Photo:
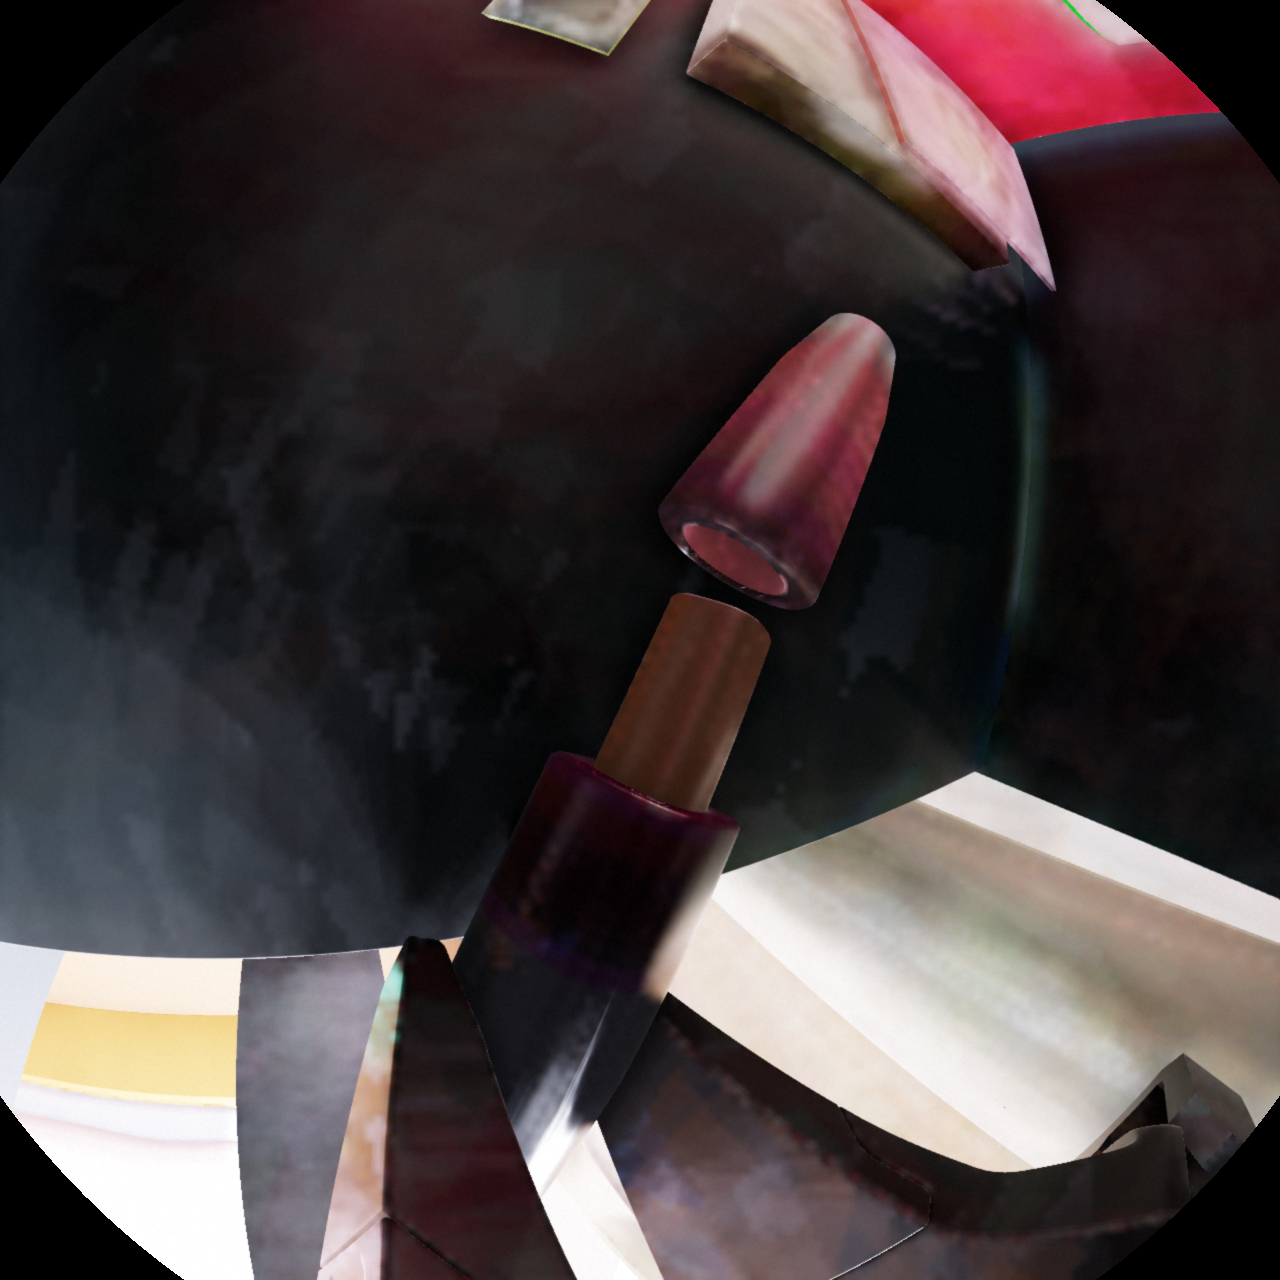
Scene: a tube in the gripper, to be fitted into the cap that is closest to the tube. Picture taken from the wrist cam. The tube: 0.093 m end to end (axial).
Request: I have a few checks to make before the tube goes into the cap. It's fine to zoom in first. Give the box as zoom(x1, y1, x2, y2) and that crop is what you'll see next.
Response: zoom(330, 400, 890, 960)
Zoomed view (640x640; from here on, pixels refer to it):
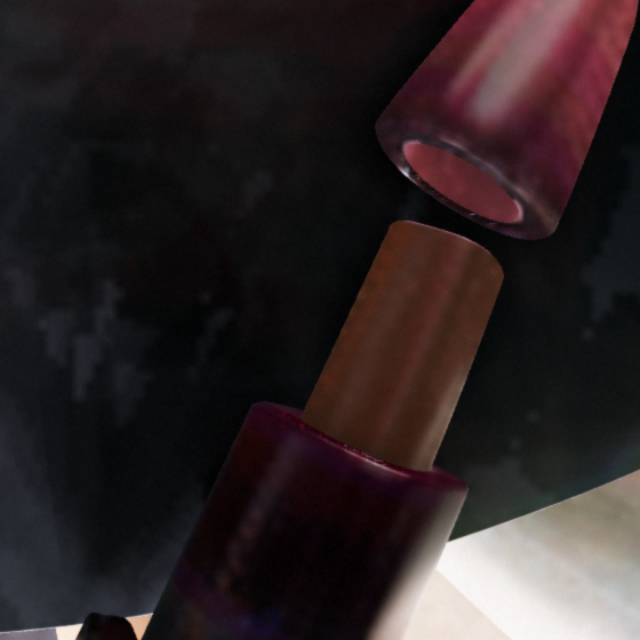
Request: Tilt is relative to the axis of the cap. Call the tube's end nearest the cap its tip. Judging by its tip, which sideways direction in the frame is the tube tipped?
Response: Left
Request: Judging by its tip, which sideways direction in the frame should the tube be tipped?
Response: Right
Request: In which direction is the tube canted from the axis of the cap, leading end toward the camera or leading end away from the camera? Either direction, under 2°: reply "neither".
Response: neither
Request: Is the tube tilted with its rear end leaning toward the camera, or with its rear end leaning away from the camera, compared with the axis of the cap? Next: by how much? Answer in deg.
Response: Toward, 1°
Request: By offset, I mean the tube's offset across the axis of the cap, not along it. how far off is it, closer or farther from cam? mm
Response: farther, 1 mm
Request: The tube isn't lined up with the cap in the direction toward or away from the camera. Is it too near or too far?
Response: Too far
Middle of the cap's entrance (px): [461, 184]
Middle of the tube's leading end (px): [450, 247]
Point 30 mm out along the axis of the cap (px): [283, 472]
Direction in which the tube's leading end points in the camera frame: [0.39, -0.91, 0.13]
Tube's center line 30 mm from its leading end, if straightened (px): [275, 526]
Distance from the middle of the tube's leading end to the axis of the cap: 2 mm
